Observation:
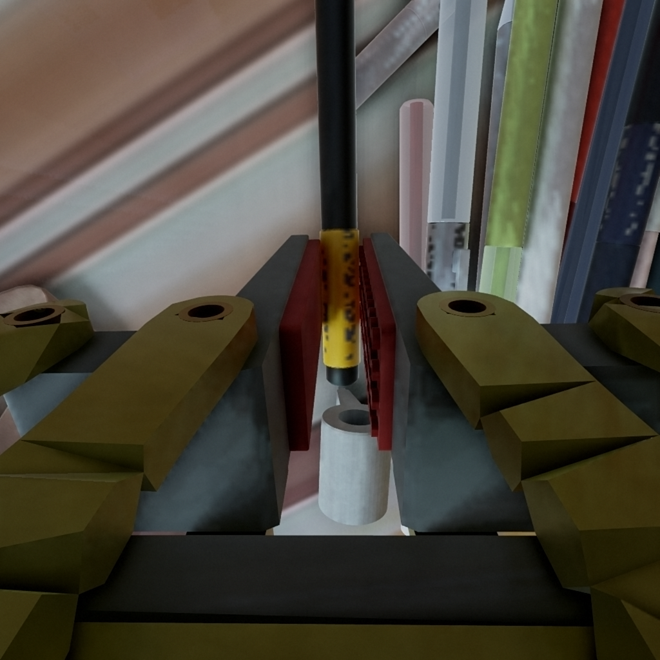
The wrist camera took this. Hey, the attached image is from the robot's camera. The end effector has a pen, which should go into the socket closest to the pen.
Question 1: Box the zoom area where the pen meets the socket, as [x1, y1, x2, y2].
[240, 250, 440, 450]
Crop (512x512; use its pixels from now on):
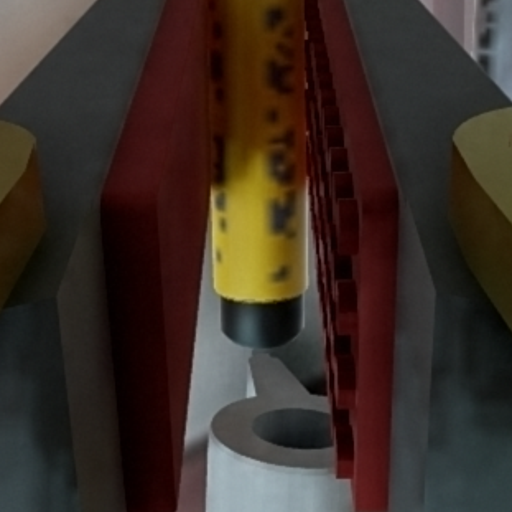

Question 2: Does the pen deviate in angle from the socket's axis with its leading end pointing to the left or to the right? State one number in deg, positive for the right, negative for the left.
4

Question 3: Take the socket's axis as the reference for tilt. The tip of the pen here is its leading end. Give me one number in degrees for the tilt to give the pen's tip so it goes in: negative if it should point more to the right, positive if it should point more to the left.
+4°

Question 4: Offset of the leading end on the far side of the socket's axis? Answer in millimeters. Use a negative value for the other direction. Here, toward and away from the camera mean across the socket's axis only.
0

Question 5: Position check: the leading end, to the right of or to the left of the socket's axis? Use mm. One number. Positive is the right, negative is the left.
-5

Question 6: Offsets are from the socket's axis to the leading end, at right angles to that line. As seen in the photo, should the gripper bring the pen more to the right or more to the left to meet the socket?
It should bring it more to the right.

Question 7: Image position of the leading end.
x=262, y=337

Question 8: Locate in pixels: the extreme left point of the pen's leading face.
x=220, y=337

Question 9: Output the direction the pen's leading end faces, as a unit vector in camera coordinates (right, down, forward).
[0.03, 0.98, 0.21]

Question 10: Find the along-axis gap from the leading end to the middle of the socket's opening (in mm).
10 mm

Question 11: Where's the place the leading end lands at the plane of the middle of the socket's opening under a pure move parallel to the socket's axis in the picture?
x=258, y=423
